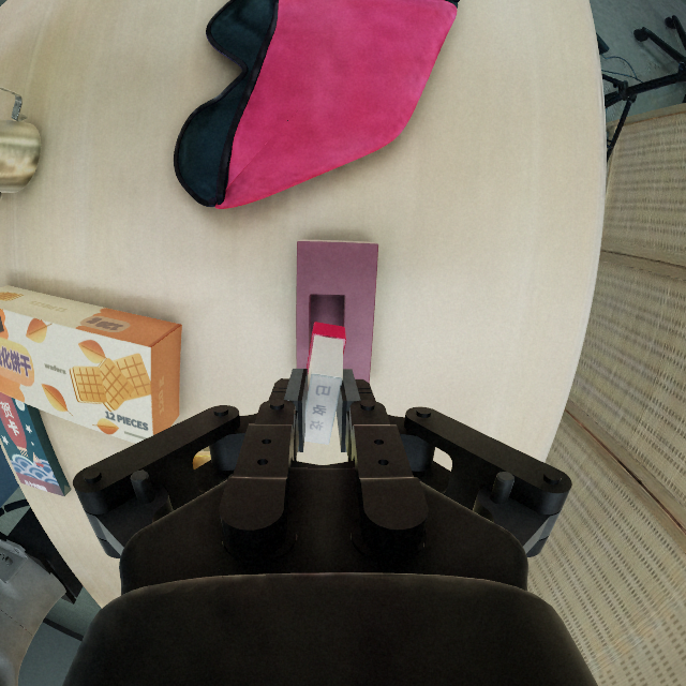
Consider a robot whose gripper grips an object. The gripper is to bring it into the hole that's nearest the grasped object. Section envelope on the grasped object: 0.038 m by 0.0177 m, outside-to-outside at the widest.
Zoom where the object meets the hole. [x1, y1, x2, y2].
[230, 270, 430, 470]
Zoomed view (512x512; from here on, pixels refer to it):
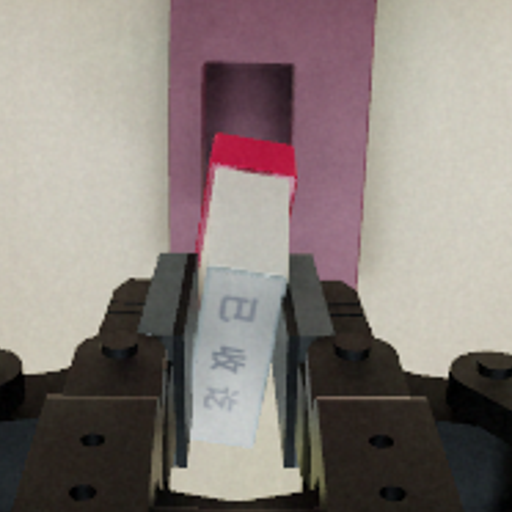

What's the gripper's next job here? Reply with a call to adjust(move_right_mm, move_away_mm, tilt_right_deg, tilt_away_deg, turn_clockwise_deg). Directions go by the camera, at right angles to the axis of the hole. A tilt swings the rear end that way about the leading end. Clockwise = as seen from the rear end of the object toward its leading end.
adjust(0.4, -7.2, 0, 1, -8)

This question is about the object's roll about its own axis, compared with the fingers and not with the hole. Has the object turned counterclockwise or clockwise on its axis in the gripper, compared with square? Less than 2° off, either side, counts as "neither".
Clockwise

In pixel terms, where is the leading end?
(240, 218)

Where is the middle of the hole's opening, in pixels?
(246, 145)

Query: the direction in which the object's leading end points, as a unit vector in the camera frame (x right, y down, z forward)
[-0.03, -0.32, 0.95]

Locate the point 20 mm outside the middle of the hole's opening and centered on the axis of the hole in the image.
(245, 169)

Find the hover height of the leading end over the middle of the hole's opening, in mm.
33.3 mm

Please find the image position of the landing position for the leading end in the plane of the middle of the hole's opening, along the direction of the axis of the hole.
(243, 172)

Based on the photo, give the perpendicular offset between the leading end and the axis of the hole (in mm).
7.2 mm
